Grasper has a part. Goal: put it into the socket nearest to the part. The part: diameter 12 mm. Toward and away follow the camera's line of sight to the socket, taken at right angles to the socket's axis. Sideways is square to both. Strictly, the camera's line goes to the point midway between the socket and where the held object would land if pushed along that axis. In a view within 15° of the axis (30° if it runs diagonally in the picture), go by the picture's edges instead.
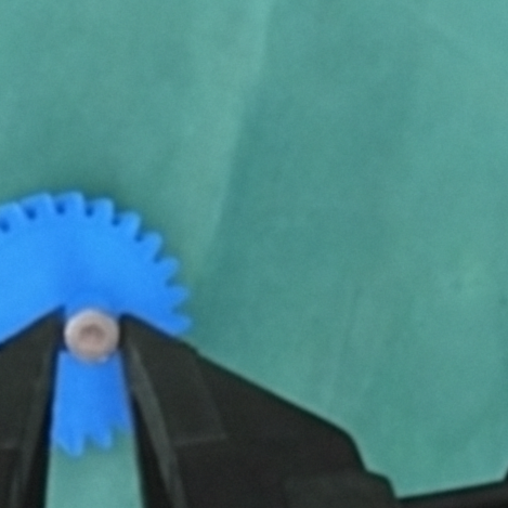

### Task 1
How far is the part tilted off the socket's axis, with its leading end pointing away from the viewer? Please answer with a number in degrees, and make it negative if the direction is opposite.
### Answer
13.0

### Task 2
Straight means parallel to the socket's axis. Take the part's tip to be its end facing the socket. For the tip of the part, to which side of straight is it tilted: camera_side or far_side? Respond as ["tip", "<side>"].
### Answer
["tip", "far_side"]

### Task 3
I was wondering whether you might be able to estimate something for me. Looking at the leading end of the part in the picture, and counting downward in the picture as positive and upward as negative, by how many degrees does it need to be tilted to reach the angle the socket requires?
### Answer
+7.0°

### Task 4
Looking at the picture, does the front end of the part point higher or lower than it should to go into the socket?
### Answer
higher

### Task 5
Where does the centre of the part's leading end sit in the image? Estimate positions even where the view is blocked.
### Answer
(86, 308)

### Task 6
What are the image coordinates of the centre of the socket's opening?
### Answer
(67, 327)

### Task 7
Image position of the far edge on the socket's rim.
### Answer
(87, 336)

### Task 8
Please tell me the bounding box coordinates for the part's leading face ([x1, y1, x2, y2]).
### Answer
[66, 287, 107, 328]

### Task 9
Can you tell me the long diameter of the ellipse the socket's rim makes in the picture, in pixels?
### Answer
45

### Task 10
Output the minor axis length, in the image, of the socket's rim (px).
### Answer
43

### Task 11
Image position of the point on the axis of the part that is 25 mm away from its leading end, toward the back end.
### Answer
(89, 320)

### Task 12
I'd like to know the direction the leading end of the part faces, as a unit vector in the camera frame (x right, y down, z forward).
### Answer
[-0.06, -0.02, 1.00]

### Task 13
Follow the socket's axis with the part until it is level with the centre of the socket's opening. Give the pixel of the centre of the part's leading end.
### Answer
(79, 305)

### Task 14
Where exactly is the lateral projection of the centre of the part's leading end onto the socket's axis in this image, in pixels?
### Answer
(74, 331)
